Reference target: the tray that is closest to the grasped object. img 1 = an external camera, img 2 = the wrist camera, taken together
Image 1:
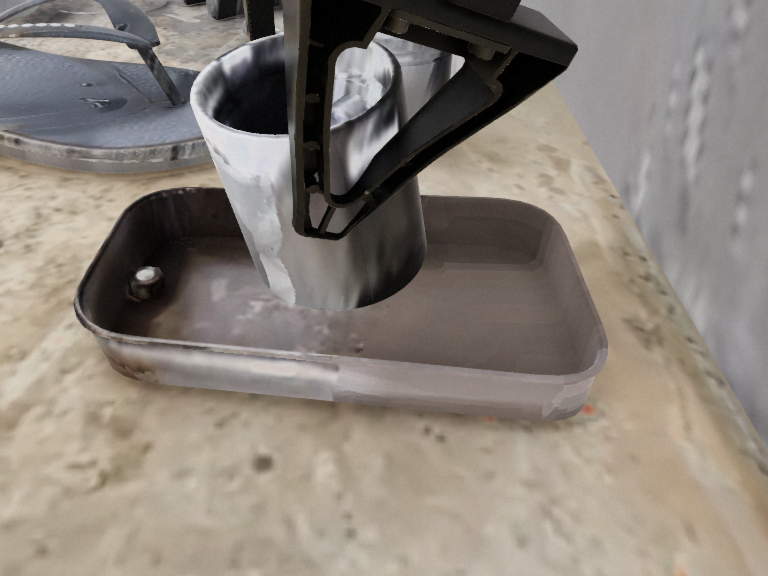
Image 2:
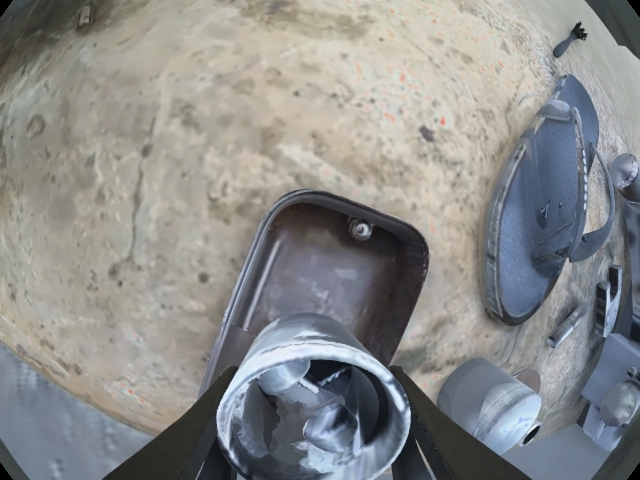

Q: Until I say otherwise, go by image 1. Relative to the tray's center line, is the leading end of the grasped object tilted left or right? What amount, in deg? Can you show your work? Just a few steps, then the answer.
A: Leading end at (340, 249)
10 mm back along its center line: (336, 228)
If it were straight, that would be at (340, 225)
The difference has a component of 4.4 px left
At about 3.08 px/mm, that's 4.4 / 3.08 = 1.4 mm
Its tail end leans asin(1.4 / 10) = 8° that way, so its leading end points right
Final answer: right, 8 degrees
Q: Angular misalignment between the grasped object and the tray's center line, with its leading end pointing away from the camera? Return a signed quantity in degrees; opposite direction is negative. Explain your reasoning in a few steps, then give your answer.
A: If it were straight, the grasped object would be seen about 54° from end-on
It's seen about 46° from end-on
Its tail end leans 54 - 46 = 8° closer to the camera, so its leading end points farther from the camera
Final answer: 8
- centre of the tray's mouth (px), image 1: (341, 265)
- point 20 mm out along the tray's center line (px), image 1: (341, 216)
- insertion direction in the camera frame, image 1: [-0.04, 0.77, 0.63]
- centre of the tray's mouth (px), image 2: (302, 360)
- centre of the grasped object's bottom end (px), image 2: (303, 367)
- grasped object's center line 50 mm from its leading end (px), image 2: (297, 423)
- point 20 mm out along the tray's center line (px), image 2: (305, 382)
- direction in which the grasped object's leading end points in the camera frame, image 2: [-0.02, 0.08, 1.00]
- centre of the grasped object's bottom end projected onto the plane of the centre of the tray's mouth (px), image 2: (302, 360)
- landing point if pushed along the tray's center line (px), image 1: (340, 265)
